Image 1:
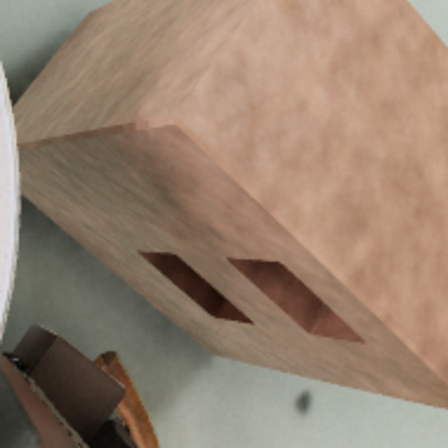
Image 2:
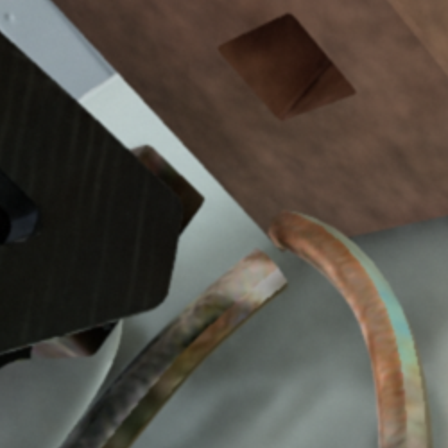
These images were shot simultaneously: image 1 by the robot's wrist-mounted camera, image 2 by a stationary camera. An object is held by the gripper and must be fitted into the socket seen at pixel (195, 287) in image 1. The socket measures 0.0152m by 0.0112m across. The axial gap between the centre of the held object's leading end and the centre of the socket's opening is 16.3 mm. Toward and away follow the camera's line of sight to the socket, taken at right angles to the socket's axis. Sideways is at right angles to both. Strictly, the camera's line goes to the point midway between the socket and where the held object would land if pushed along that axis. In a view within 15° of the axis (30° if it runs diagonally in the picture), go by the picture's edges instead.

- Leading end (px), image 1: (81, 355)
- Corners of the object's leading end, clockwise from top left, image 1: (33, 319), (58, 333), (130, 390), (102, 374)
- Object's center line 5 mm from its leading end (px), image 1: (57, 387)
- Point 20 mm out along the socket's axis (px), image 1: (108, 413)
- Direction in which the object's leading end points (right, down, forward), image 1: [0.59, -0.77, 0.23]
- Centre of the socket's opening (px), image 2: (284, 69)
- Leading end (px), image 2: (150, 177)
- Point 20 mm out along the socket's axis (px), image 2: (171, 195)
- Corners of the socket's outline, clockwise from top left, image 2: (215, 47), (290, 11), (358, 93), (280, 121)
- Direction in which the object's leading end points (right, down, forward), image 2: [0.43, -0.72, 0.55]
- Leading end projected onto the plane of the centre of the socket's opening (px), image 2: (240, 80)
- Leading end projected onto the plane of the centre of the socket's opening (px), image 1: (155, 250)
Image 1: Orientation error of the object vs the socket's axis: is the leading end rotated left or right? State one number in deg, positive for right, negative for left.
2
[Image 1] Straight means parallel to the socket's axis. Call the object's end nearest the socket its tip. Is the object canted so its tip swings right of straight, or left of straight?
Right
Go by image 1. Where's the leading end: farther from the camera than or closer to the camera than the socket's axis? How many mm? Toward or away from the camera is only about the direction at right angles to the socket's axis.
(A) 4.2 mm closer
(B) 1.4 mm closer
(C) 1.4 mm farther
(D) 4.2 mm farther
A
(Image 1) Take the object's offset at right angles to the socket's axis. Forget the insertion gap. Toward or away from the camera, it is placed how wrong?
Too much toward the camera
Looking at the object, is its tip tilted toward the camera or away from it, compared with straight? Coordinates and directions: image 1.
toward
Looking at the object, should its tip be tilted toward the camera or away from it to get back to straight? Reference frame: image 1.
away
